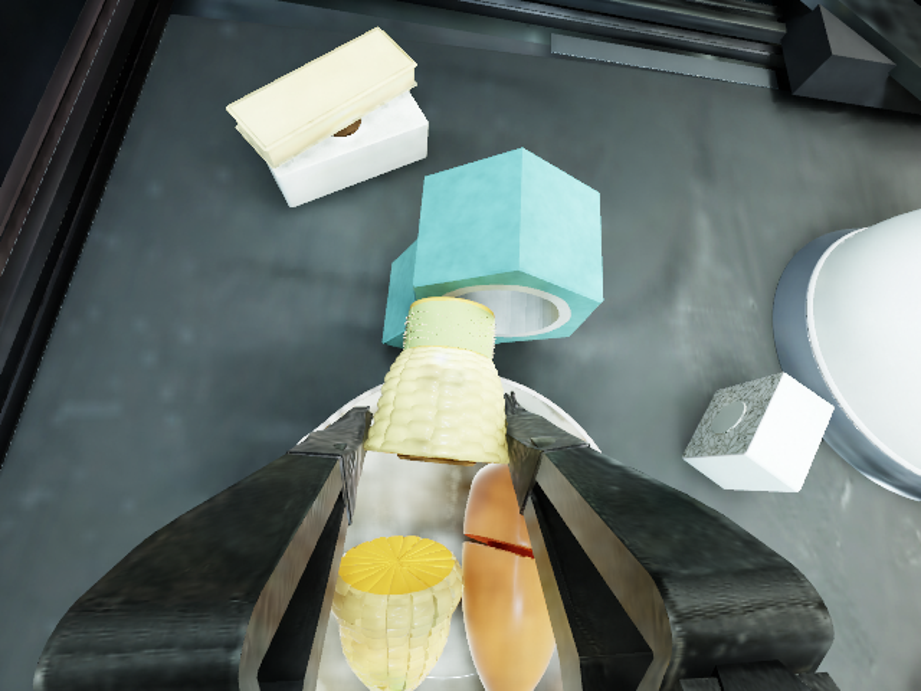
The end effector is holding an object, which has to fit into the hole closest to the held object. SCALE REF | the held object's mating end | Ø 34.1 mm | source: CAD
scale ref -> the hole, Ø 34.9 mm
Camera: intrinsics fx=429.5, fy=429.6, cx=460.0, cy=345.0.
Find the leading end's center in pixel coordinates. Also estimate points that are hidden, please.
(452, 312)

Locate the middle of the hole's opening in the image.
(500, 314)

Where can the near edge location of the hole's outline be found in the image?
(505, 290)

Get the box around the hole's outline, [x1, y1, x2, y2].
[443, 290, 559, 333]

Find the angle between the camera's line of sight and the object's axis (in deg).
71°

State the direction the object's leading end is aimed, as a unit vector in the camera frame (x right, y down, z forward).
[0.10, -0.96, 0.25]

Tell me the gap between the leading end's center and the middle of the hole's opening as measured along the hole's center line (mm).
2.0 mm

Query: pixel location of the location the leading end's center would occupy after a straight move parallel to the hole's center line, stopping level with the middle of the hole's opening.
(452, 305)

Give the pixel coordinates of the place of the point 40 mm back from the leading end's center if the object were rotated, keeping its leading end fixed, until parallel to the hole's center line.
(441, 454)

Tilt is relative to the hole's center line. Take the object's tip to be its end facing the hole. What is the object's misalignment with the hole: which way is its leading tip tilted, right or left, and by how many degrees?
Right, 2 degrees

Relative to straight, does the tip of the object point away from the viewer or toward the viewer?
toward

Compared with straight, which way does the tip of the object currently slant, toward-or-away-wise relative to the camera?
Toward the camera

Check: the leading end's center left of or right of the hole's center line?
Left

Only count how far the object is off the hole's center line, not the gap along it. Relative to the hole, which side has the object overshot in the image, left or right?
Left

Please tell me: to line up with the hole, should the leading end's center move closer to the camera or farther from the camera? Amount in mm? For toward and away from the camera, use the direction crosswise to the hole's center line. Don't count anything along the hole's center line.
Farther, 5.0 mm

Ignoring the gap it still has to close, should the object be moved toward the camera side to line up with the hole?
No
